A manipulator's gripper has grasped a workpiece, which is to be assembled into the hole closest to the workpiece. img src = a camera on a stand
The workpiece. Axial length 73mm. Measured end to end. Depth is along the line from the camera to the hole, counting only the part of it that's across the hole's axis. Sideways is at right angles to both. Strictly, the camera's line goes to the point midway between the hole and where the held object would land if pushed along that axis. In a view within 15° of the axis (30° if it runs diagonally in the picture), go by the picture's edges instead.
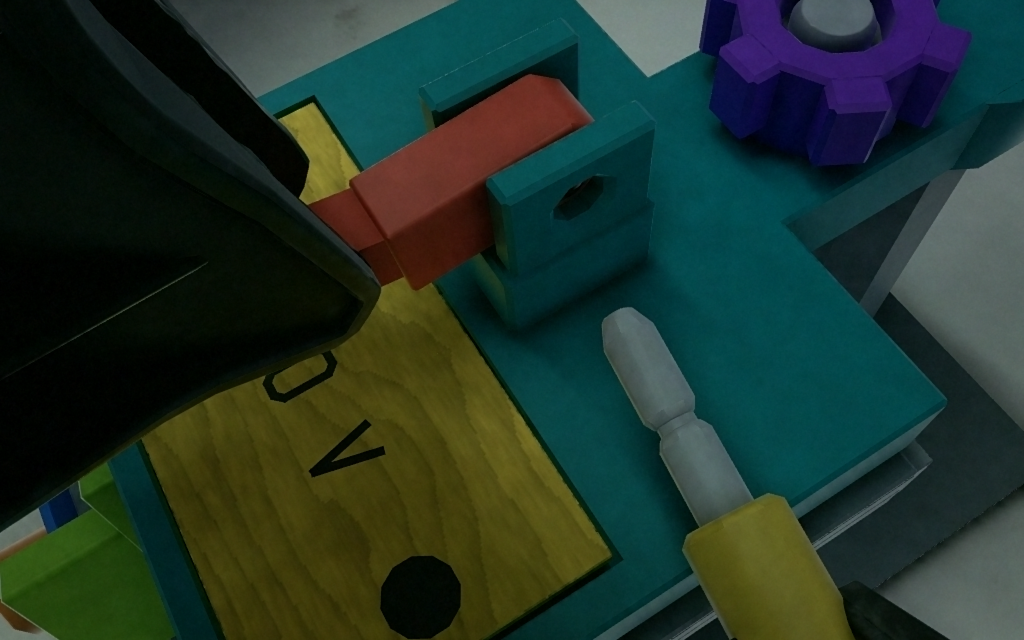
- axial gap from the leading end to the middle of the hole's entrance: 19 mm
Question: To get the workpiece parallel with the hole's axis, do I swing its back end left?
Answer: no
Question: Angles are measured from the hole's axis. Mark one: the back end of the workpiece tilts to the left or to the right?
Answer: left
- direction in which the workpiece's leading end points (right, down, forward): [-0.43, -0.85, 0.31]
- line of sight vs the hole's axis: 61°
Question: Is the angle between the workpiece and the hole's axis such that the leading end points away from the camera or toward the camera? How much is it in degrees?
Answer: toward, 6°
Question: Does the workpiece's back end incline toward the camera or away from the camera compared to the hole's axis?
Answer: away
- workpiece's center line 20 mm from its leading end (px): (680, 431)
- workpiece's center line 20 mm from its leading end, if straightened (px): (693, 420)
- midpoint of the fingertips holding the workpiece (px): (789, 614)
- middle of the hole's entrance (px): (583, 203)
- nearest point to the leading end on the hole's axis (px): (650, 290)
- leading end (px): (615, 315)
